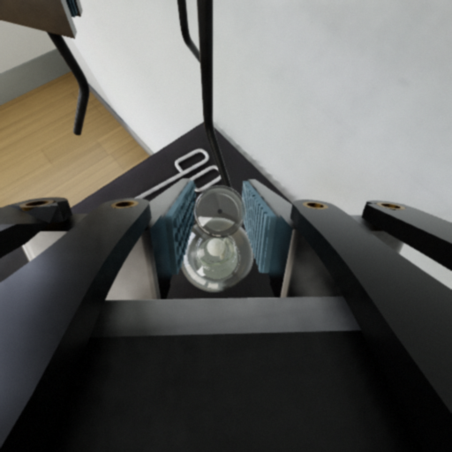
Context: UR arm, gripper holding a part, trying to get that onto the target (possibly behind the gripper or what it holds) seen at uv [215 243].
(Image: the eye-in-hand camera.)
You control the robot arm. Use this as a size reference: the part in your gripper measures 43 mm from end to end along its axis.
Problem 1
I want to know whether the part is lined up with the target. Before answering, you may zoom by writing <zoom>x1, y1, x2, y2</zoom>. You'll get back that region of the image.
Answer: <zoom>170, 160, 270, 260</zoom>
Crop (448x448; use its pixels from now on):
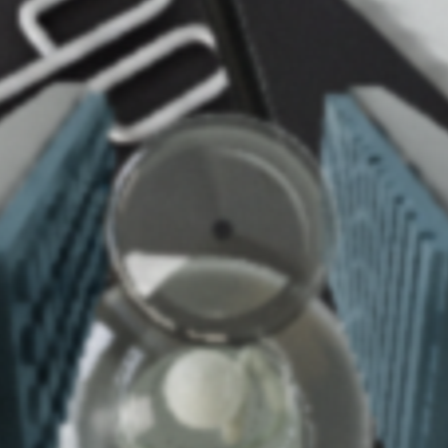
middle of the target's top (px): (203, 374)
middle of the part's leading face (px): (218, 238)
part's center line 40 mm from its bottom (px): (222, 231)
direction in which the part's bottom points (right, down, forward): [-0.05, -0.05, 1.00]
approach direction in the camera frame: [-0.03, 0.28, 0.96]
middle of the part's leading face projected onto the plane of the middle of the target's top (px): (219, 329)
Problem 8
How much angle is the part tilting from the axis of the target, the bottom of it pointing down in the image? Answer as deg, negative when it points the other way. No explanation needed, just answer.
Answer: -19
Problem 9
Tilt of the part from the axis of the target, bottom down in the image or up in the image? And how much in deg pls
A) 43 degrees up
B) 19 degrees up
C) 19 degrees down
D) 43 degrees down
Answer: B
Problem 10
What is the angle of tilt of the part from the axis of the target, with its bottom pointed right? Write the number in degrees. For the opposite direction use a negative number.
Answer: -1
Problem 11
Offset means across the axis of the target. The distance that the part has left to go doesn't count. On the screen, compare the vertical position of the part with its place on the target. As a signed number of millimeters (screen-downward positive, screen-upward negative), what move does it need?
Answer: +10 mm
